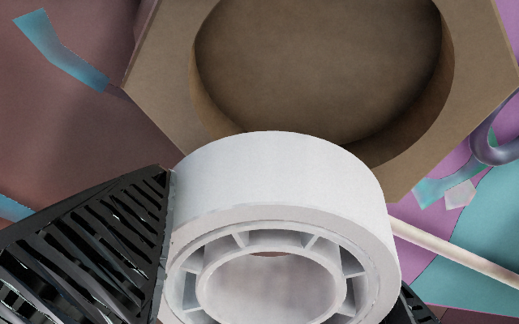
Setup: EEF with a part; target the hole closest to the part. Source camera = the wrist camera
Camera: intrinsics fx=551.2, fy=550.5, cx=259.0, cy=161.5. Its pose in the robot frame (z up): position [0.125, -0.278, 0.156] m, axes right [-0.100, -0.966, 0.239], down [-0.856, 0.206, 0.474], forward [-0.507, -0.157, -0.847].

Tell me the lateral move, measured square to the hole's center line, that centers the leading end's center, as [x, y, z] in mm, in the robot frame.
[23.5, -10.9, 8.4]

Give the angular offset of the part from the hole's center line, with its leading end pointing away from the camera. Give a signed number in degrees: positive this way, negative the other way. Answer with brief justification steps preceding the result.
Leading end at (270, 219)
20 mm back along its center line: (270, 292)
If it were straight, that would be at (268, 293)
The difference has a component of 1.0 px nearer to the camera
At about 2.86 px/mm, that's 1.0 / 2.86 = 0.3 mm
Its back end leans asin(0.3 / 20) = 1° that way, so its leading end points further from the camera
So: +1

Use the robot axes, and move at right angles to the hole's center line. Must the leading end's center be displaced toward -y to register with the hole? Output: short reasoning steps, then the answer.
Move to the right ≈ 11.8 mm, along [-0.04, -0.96, 0.28]
Move further from the camera ≈ -24.6 mm, along [-0.98, -0.01, -0.21]
y: 11.8 × -0.96 + -24.6 × -0.01 = -11.1 mm
So: yes

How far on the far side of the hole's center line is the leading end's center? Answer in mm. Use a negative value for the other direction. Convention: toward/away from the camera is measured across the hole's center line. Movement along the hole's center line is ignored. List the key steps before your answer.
Leading end at (270, 219), hole at (319, 85)
Gap along the axis ≈ 16.8 mm
Pushed straight in, it lands at (271, 168)
Its miss has a component of 80.9 px further from the camera
Scale that way ≈ 3.29 px/mm
Offset = 80.9 / 3.29 = 24.6 mm
So: +24.6

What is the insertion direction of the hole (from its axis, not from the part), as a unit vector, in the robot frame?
[0.20, -0.28, -0.94]

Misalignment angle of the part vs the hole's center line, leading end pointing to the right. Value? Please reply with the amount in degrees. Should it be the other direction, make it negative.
-1

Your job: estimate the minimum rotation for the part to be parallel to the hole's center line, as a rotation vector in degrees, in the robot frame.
[-1, -1, 0]

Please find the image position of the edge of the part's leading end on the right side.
(384, 214)

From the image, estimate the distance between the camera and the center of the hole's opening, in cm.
12.3 cm

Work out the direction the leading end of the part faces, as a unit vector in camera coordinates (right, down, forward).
[0.01, -0.66, 0.75]

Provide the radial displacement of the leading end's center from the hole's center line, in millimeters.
27.3 mm
